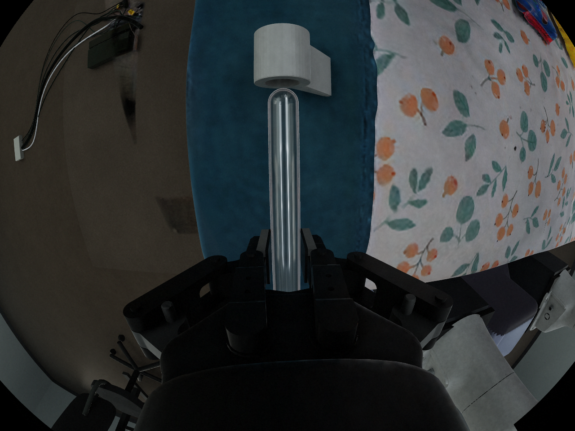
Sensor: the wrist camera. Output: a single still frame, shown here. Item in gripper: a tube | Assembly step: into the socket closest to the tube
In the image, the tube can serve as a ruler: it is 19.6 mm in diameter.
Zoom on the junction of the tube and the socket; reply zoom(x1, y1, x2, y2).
zoom(220, 40, 400, 220)
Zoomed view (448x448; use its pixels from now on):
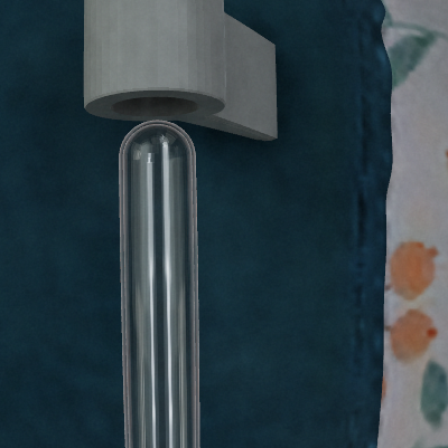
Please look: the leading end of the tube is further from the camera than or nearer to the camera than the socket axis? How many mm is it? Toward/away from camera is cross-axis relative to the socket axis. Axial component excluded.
Nearer, 8 mm
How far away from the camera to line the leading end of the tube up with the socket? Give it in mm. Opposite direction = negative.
8
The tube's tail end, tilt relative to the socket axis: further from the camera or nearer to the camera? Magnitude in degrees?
Nearer, 7°
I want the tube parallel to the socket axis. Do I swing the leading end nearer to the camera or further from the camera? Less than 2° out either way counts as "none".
Nearer
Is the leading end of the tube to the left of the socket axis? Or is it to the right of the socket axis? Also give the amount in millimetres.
0 mm
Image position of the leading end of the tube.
(156, 122)
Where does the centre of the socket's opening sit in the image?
(155, 107)
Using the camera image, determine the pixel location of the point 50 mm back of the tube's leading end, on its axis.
(159, 309)
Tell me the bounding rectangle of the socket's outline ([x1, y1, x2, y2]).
[110, 96, 199, 116]
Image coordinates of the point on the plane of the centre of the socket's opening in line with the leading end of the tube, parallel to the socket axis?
(156, 100)
